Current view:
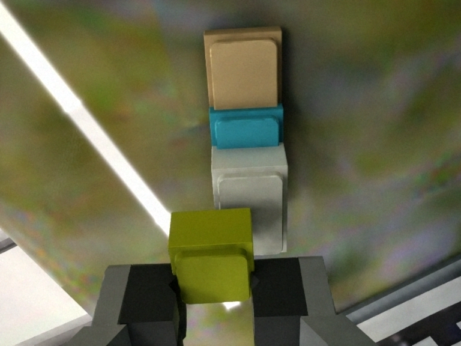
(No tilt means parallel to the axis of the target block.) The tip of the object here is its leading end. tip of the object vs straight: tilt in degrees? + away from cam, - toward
-5°
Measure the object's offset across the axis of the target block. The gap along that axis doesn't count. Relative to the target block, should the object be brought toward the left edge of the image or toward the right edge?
It should be brought toward the right edge.
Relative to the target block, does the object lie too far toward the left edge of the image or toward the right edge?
It lies too far toward the left edge.
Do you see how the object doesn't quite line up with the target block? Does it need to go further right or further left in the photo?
It needs to go further right.
